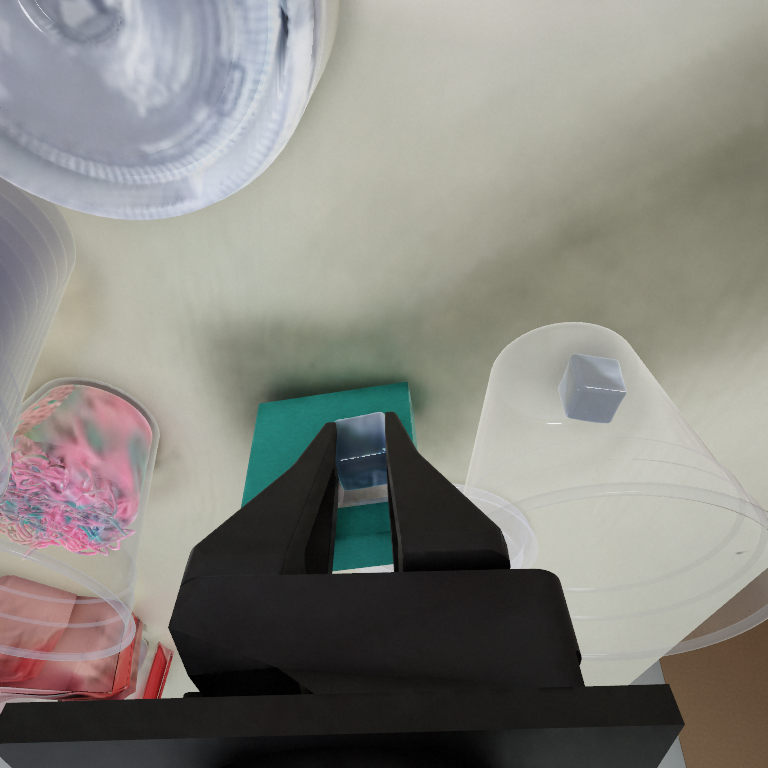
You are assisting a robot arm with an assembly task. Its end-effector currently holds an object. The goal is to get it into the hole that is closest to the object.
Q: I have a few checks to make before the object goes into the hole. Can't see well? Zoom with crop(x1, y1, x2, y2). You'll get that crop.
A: crop(300, 410, 430, 540)
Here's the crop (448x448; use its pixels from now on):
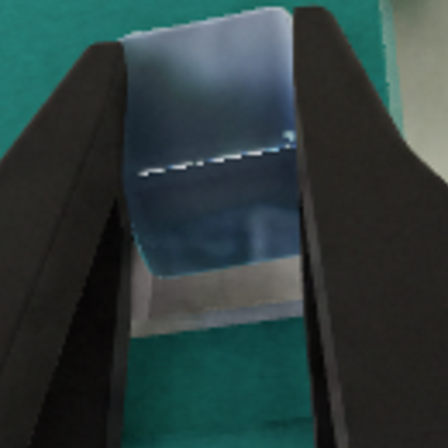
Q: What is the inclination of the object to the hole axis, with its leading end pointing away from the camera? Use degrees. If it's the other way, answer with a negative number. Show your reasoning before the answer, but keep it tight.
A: Leading end at [239, 194]
10 mm back along its center line: [219, 136]
If it were straight, that would be at [219, 128]
The difference has a component of 6.9 px nearer to the camera
At about 7.95 px/mm, that's 6.9 / 7.95 = 0.9 mm
Its back end leans asin(0.9 / 10) = 5° that way, so its leading end points further from the camera
Answer: 5
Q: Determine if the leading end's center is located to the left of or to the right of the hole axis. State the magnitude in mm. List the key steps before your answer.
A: Leading end at [239, 194], hole at [226, 224]
Gap along the axis ≈ 6.2 mm
Pushed straight in, it lands at [250, 233]
Its miss has a component of 20.8 px to the right
Scale that way ≈ 10.02 px/mm
Offset = 20.8 / 10.02 = 2.1 mm
Answer: Right, 2.1 mm
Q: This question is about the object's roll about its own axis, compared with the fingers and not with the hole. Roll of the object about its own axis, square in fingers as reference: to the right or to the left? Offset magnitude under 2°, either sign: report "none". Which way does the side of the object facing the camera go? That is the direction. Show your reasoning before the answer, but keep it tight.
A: Across its leading end, its midline runs from [146, 211] to [331, 178]
Square in the fingers, that would run from [146, 204] to [332, 185]
So it's rolled about 5° to the right
Answer: Right
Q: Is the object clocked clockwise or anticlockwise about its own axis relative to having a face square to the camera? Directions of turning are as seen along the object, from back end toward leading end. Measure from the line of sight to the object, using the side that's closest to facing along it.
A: Clockwise
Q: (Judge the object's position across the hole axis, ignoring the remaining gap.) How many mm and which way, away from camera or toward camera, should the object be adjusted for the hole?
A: 2.1 mm away from the camera.
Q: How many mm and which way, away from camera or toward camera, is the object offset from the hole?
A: 2.1 mm toward the camera.
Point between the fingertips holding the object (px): [212, 76]
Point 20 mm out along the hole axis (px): [185, 93]
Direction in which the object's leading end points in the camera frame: [0.16, 0.65, 0.74]
